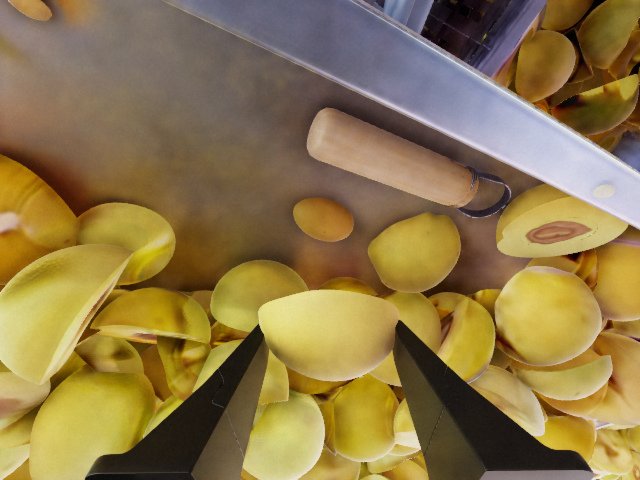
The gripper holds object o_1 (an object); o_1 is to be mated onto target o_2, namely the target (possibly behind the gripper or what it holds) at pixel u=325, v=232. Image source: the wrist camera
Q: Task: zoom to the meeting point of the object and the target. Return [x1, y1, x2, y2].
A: [190, 200, 420, 430]
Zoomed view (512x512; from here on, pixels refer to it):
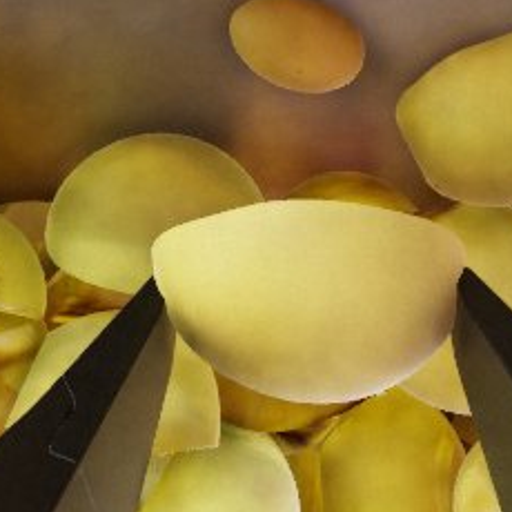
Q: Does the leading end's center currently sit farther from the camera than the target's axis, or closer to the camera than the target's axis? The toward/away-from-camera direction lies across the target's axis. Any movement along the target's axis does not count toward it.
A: Farther
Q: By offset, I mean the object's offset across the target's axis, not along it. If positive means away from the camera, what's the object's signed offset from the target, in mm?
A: +4 mm
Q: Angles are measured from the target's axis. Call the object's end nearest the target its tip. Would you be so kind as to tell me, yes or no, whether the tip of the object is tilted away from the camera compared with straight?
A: No
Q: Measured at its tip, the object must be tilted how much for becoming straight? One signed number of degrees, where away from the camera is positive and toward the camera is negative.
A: +12°
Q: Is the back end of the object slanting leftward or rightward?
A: It slants leftward.
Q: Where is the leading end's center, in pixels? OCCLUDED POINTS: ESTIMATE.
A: [312, 256]
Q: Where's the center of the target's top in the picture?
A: [302, 72]
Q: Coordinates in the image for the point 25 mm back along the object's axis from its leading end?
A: [318, 378]
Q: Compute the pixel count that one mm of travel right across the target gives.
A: 3.7
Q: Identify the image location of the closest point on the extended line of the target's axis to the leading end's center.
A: [332, 243]
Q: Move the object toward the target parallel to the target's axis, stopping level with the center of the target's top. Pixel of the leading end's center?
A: [286, 85]
